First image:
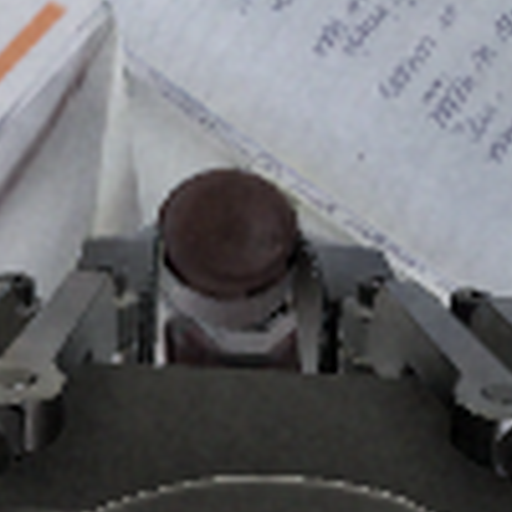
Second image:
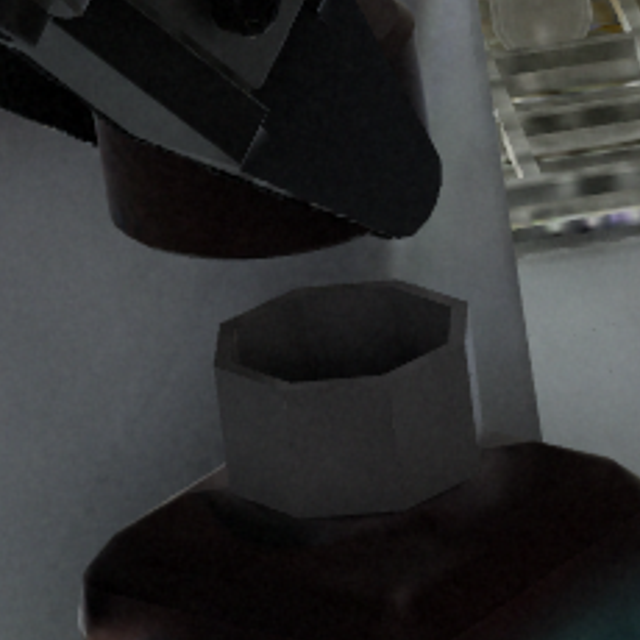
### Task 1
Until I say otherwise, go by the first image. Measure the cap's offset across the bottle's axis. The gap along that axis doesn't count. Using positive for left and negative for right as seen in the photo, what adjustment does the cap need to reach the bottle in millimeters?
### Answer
-4.8 mm
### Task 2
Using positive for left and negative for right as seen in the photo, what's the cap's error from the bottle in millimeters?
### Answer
+4.8 mm
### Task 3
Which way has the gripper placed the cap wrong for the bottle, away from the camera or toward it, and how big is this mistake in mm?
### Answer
Toward the camera, 1.7 mm.
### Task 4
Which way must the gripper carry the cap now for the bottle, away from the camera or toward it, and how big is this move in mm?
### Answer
Away from the camera, 1.7 mm.
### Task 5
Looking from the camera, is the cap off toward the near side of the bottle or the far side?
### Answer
Near side
